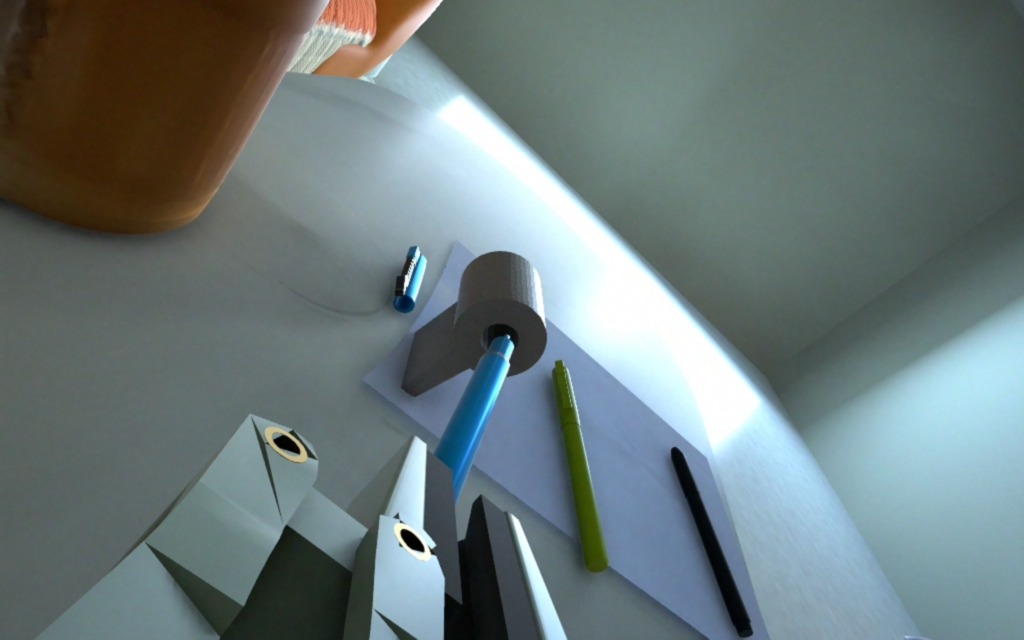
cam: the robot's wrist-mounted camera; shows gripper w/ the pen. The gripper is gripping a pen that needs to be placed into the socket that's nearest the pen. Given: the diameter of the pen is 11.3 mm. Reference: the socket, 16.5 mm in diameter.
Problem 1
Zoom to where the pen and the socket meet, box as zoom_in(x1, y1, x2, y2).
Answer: zoom_in(420, 250, 600, 430)
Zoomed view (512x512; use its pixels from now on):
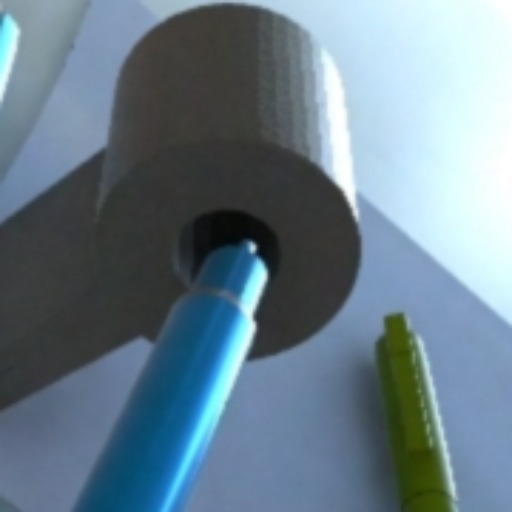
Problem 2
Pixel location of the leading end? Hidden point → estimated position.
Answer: [248, 245]
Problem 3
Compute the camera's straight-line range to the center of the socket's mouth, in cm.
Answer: 23.3 cm
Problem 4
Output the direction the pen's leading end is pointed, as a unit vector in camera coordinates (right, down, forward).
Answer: [0.19, -0.42, 0.89]
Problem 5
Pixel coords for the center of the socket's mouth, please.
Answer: [226, 256]
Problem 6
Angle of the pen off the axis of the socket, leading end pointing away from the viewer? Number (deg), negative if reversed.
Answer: 5.7
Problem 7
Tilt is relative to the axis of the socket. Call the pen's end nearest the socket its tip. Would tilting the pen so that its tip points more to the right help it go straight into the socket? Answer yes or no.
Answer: no
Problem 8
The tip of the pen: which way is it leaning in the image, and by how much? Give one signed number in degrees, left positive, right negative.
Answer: -11.7°
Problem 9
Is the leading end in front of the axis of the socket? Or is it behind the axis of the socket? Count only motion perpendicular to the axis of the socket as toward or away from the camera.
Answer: In front
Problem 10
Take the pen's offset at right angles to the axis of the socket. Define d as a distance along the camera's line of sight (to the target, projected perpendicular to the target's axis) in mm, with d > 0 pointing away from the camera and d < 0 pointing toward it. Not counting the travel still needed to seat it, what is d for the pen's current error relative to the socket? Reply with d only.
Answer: -9.2
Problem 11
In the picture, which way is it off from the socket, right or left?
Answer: right
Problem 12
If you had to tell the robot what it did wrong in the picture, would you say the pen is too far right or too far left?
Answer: I'd say it's too far right.
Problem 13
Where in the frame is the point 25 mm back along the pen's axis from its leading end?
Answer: [209, 332]
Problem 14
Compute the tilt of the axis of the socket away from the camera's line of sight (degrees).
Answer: 33.1
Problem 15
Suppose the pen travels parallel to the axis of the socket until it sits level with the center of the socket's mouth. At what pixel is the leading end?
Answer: [247, 204]
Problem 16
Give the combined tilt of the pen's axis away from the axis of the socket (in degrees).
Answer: 13.0
